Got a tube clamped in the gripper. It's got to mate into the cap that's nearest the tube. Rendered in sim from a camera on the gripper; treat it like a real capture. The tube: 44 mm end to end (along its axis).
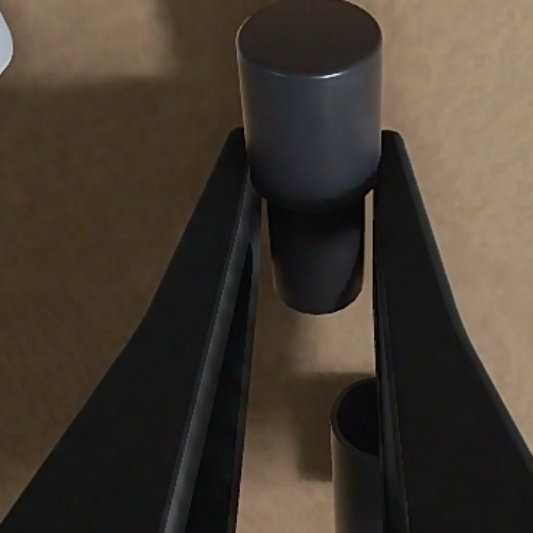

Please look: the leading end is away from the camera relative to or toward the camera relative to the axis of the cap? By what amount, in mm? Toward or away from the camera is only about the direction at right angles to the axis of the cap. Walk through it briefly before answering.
Leading end at [318, 277], cap at [381, 416]
Gap along the axis ≈ 34.7 mm
Pushed straight in, it lands at [325, 438]
Its miss has a component of 22.4 px toward the camera
Scale that way ≈ 5.0 px/mm
Offset = 22.4 / 5.0 = 4.5 mm
=> toward, 4.5 mm
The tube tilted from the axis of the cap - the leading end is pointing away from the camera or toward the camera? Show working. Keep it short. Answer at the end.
If it were straight, the tube would be seen about 49° from end-on
It's seen about 40° from end-on
Its tail end leans 49 - 40 = 9° toward the camera, so its leading end points away from the camera
=> away
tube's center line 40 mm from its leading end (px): [310, 56]
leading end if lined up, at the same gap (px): [382, 256]
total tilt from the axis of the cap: 8°
